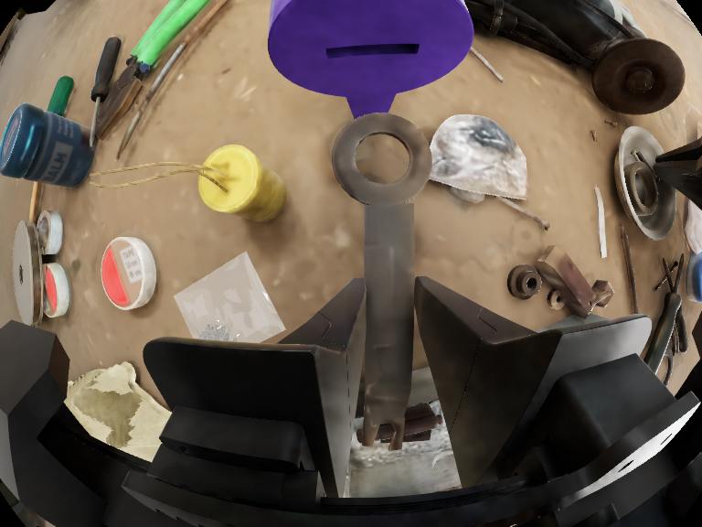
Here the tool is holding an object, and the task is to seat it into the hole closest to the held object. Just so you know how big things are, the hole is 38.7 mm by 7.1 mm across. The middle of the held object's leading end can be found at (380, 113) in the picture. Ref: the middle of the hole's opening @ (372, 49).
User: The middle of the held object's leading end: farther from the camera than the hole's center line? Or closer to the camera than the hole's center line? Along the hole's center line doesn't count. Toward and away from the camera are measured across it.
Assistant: farther
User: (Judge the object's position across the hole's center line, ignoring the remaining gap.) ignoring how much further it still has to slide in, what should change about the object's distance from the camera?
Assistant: make it closer
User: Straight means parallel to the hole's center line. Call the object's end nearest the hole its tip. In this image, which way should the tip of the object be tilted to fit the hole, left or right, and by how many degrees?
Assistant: Left, 4.1 degrees
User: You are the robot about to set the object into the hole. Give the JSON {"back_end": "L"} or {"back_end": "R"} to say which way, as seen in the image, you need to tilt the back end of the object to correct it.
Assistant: {"back_end": "R"}
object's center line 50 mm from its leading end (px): (384, 235)
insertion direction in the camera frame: [-0.08, -1.00, -0.04]
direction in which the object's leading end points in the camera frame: [-0.01, -1.00, -0.05]
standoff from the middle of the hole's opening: 28 mm
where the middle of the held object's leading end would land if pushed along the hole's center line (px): (372, 61)
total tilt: 4.1°
